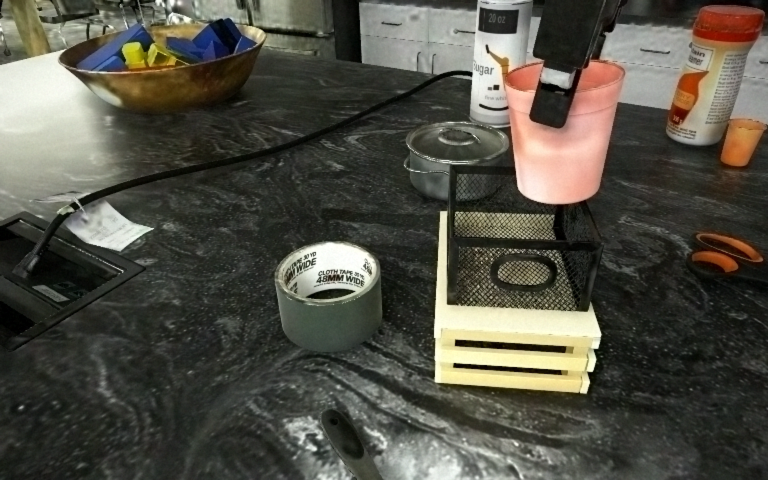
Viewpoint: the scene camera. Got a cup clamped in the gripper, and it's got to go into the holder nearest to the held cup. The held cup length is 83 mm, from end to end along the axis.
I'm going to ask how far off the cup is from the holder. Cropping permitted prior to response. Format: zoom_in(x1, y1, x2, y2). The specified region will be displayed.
zoom_in(380, 0, 750, 370)
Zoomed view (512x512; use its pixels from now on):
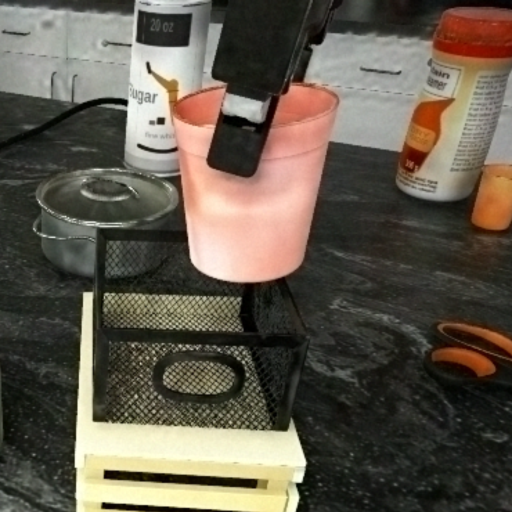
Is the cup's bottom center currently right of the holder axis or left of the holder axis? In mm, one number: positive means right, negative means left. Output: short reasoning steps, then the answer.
Bottom at (245, 259), holder at (189, 275)
Gap along the axis ≈ 5.9 mm
Pushed straight in, it lands at (243, 269)
Its miss has a component of 52.6 px right
Scale that way ≈ 1.95 px/mm
Offset = 52.6 / 1.95 = 27.0 mm
Answer: 27.0
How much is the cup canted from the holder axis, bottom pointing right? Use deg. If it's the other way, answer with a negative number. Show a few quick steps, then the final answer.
Bottom at (245, 259)
30 mm back along its center line: (247, 206)
If it were straight, that would be at (255, 206)
The difference has a component of 7.1 px left
At about 2.06 px/mm, that's 7.1 / 2.06 = 3.4 mm
Its top leans asin(3.4 / 30) = 7° that way, so its bottom points right
Answer: 7
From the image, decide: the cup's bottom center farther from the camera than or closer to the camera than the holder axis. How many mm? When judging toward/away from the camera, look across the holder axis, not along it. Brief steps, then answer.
Bottom at (245, 259), holder at (189, 275)
Gap along the axis ≈ 5.9 mm
Pushed straight in, it lands at (243, 269)
Its miss has a component of 12.6 px farther from the camera
Scale that way ≈ 0.89 px/mm
Offset = 12.6 / 0.89 = 14.2 mm
Answer: farther, 14.2 mm
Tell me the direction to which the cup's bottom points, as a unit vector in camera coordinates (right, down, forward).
[0.13, 0.84, 0.52]
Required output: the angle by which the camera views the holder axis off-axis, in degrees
62°
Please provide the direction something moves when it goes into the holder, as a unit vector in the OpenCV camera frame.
[0.02, 0.83, 0.55]
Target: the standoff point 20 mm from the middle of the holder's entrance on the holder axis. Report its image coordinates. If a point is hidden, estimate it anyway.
(194, 240)
